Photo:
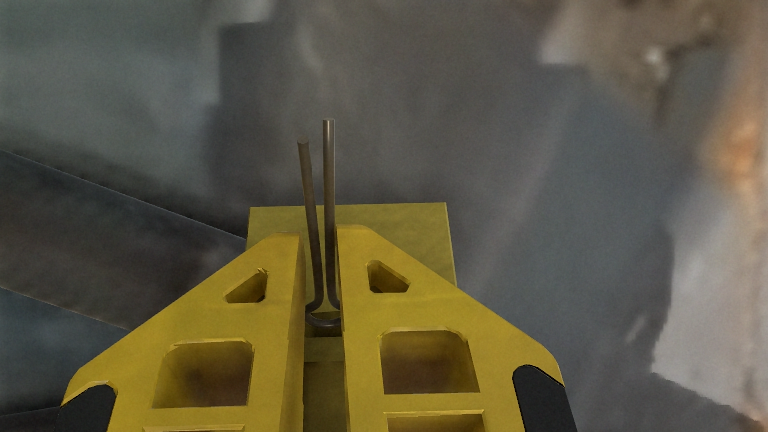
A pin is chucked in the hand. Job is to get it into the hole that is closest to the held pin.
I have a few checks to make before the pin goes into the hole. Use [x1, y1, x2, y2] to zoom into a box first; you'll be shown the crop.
[200, 120, 480, 400]
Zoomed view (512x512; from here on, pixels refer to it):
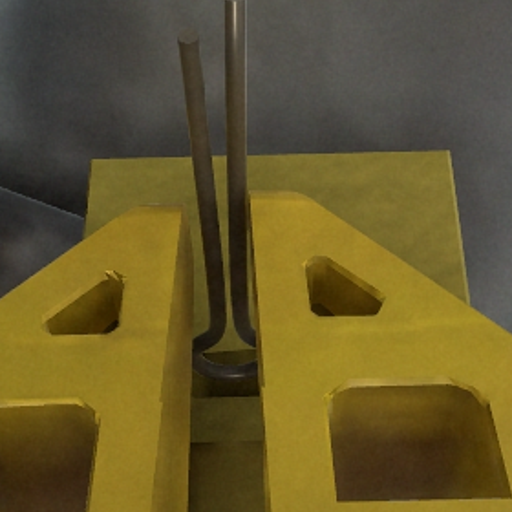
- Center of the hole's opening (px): (249, 372)
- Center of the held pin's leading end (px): (233, 377)
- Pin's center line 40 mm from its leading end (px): (213, 94)
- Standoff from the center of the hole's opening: 3 mm
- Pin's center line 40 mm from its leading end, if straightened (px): (211, 31)
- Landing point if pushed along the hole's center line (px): (234, 397)
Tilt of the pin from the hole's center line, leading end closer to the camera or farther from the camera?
Farther
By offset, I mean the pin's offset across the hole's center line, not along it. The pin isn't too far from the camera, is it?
No, it isn't.
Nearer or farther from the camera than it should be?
nearer
